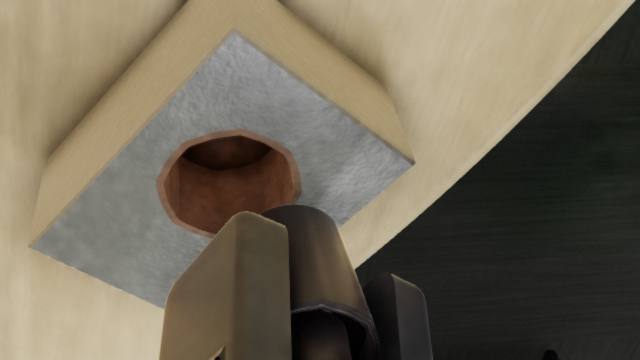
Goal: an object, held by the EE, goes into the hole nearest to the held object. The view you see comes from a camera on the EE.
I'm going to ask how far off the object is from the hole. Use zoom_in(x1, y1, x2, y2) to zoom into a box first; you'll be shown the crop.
zoom_in(100, 0, 460, 360)
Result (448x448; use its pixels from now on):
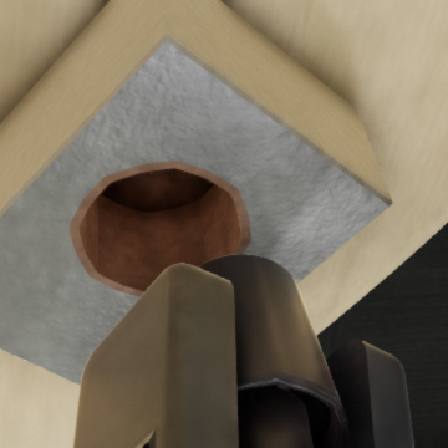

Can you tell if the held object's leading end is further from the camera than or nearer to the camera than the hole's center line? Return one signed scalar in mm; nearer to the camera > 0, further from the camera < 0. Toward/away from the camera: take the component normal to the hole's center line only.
-2.8

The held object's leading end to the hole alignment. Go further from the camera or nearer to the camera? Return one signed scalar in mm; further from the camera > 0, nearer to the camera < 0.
-2.8

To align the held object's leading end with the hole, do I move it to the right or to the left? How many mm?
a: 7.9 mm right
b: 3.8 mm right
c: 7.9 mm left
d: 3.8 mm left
c

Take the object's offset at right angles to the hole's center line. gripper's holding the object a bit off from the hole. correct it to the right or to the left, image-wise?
to the left

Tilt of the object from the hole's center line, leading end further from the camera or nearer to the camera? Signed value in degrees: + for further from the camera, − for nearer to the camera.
+6.6

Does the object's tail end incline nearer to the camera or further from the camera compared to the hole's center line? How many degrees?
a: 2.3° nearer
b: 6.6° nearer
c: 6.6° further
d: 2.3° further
b
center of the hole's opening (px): (162, 234)
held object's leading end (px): (236, 306)
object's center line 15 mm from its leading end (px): (251, 393)
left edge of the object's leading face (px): (170, 315)
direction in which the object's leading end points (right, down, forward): [-0.14, -0.55, 0.83]
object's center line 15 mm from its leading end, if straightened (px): (252, 404)
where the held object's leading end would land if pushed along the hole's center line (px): (225, 242)
